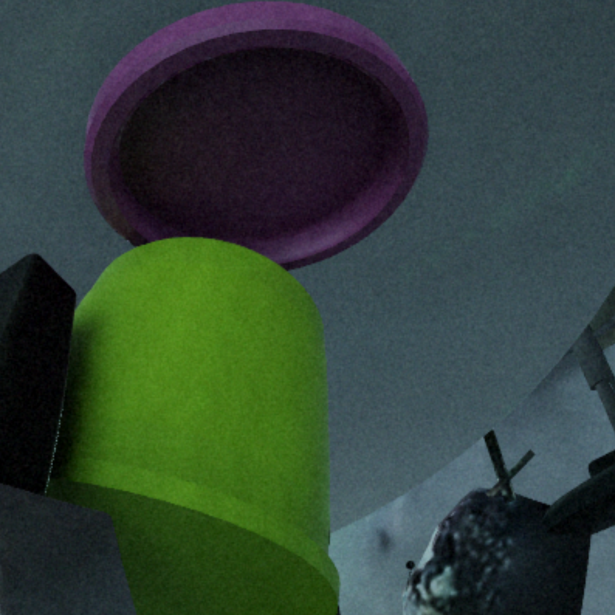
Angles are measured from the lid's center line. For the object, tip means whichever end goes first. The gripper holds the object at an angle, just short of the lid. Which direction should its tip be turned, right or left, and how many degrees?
Left, 13 degrees
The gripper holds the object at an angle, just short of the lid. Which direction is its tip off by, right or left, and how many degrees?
Right, 13 degrees
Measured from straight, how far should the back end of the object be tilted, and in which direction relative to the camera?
16°, away from the camera
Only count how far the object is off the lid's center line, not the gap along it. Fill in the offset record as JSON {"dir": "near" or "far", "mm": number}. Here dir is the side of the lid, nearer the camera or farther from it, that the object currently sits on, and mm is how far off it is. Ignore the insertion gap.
{"dir": "far", "mm": 23.3}
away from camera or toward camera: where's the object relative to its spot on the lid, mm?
away from camera, 23.3 mm
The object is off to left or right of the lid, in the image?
Left
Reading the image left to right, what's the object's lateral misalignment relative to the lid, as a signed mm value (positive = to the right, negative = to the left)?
-12.8 mm
